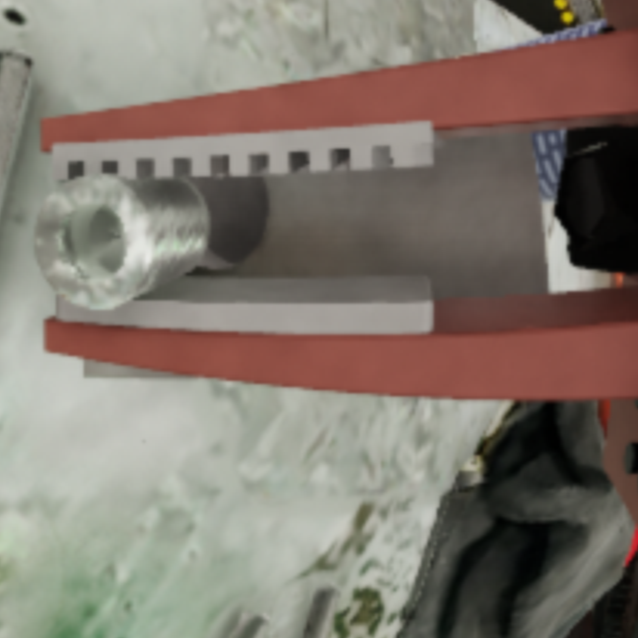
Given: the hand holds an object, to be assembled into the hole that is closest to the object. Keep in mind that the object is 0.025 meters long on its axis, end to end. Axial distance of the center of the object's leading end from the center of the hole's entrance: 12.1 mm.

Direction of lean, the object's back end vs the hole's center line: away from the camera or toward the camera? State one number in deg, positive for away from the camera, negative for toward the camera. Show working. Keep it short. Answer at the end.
Leading end at (165, 226)
20 mm back along its center line: (111, 238)
If it were straight, that would be at (89, 221)
The difference has a component of 22.1 px toward the camera
At about 8.07 px/mm, that's 22.1 / 8.07 = 2.7 mm
Its back end leans asin(2.7 / 20) = 8° that way, so its leading end points away from the camera
Answer: -8
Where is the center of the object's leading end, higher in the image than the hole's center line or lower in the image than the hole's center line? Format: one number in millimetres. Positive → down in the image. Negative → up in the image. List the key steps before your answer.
Leading end at (165, 226), hole at (215, 206)
Gap along the axis ≈ 12.1 mm
Pushed straight in, it lands at (199, 228)
Its miss has a component of 22.6 px down in the image
Scale that way ≈ 6.72 px/mm
Offset = 22.6 / 6.72 = 3.4 mm
Answer: +3.4
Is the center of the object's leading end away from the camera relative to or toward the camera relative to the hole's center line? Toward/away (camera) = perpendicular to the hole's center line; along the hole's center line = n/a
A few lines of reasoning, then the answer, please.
Leading end at (165, 226), hole at (215, 206)
Gap along the axis ≈ 12.1 mm
Pushed straight in, it lands at (199, 228)
Its miss has a component of 14.1 px away from the camera
Scale that way ≈ 6.22 px/mm
Offset = 14.1 / 6.22 = 2.3 mm
Answer: Away
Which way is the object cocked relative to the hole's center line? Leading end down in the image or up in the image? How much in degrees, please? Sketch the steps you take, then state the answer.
Leading end at (165, 226)
20 mm back along its center line: (111, 238)
If it were straight, that would be at (89, 221)
The difference has a component of 15.1 px down in the image
At about 9.26 px/mm, that's 15.1 / 9.26 = 1.6 mm
Its back end leans asin(1.6 / 20) = 5° that way, so its leading end points up in the image
Answer: 5° up
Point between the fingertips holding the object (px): (87, 231)
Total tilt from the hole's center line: 9°
